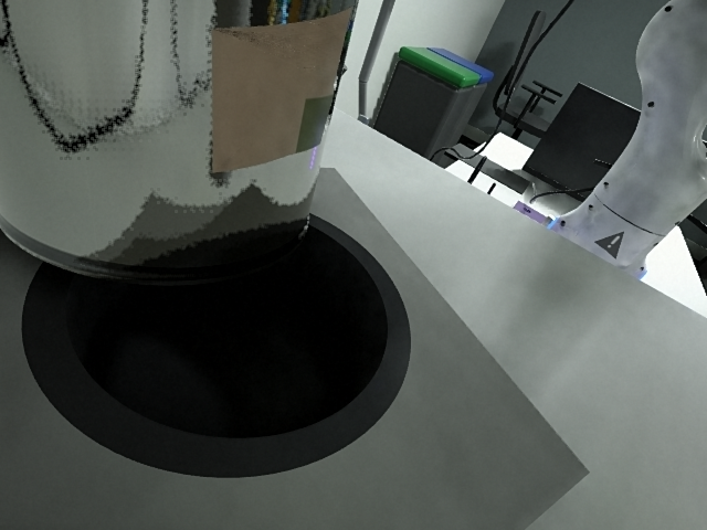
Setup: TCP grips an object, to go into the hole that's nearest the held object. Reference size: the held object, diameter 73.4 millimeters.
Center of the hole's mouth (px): [249, 290]
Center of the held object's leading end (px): [174, 198]
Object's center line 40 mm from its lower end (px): [175, 32]
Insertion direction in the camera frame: [-0.32, 0.73, 0.61]
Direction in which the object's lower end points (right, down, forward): [-0.26, 0.79, 0.55]
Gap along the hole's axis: 6.6 mm
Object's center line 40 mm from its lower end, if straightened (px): [181, 38]
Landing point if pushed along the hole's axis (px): [174, 217]
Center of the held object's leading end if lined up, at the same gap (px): [254, 271]
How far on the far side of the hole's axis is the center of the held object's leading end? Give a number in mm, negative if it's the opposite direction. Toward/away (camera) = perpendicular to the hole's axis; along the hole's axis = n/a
25.8
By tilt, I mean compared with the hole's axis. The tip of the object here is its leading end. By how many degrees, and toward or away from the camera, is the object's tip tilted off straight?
5.4 degrees, toward the camera.
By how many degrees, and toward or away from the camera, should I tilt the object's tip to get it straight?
5.4 degrees, away from the camera.
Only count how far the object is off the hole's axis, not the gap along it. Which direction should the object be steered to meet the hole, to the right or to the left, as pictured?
It should be steered to the right.
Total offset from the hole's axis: 33.3 mm
